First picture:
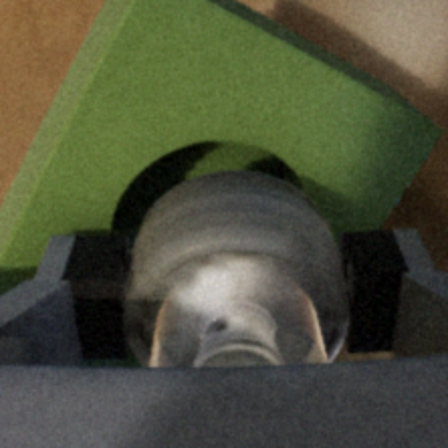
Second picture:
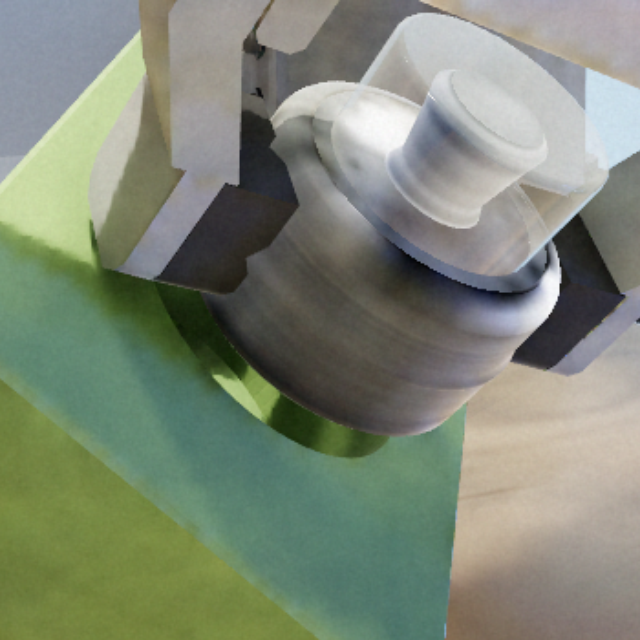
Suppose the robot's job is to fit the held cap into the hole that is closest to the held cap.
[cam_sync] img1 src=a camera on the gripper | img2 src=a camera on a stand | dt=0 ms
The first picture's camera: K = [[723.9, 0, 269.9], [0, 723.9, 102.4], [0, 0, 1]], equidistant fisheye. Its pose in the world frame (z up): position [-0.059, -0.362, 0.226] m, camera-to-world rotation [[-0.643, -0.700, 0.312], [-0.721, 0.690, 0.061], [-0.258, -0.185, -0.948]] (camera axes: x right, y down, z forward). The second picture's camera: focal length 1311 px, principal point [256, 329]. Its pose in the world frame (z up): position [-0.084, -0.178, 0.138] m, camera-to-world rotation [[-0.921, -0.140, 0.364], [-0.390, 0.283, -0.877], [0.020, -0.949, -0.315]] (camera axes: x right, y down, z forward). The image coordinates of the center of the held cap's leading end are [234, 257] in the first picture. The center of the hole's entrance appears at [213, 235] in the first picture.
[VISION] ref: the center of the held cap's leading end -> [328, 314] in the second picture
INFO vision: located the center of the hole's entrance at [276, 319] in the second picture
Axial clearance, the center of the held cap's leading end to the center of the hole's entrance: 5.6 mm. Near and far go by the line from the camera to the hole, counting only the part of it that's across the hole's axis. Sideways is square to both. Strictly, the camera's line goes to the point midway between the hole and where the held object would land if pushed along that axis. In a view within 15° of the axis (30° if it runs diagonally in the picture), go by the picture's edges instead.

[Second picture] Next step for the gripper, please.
Tilt the held cap's tail end 8.1° toward the bottom of the picture and 7.8° away from the viewer, pivoting on its leading end. Move the held cap 4 mm toward the top of the picture and 1 mm toward the viewer. Then push it straight in.
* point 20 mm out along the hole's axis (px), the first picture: [234, 291]
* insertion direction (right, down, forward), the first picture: [-0.25, -0.35, 0.90]
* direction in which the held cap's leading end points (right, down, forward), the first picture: [-0.06, -0.35, 0.93]
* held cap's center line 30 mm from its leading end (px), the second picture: [467, 141]
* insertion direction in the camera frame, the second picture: [-0.65, 0.59, 0.48]
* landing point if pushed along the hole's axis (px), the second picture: [298, 340]
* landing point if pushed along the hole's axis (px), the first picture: [228, 243]
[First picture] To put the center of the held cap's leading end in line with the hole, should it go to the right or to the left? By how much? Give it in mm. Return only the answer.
left, 2 mm
